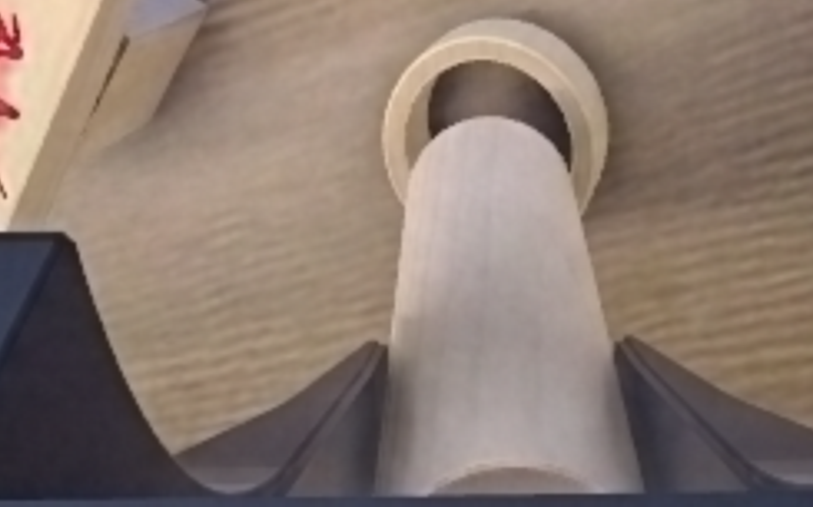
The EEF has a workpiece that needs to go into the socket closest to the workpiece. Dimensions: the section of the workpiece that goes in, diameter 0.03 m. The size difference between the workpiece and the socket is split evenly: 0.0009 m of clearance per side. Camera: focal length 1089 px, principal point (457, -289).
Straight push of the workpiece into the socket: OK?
No. Swing the workpiece's tail end 15° left and 2° toward the top of the picture, pivoting on its leading end. Move the workpiece 3.1 mm left and 5.6 mm toward the top of the picture. Then slide it straight in.
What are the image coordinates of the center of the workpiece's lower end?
(490, 199)
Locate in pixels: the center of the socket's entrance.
(486, 148)
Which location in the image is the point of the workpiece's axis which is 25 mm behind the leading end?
(494, 270)
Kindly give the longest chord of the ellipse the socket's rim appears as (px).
184 px
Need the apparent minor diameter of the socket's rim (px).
165 px
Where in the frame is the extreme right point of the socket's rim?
(574, 157)
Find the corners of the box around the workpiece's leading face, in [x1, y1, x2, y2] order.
[407, 116, 573, 282]
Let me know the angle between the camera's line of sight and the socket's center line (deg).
24°
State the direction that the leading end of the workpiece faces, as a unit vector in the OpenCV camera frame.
[0.00, 0.00, 1.00]
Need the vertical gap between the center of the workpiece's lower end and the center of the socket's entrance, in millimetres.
9.4 mm
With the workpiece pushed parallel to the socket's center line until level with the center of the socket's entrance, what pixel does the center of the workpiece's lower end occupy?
(502, 180)
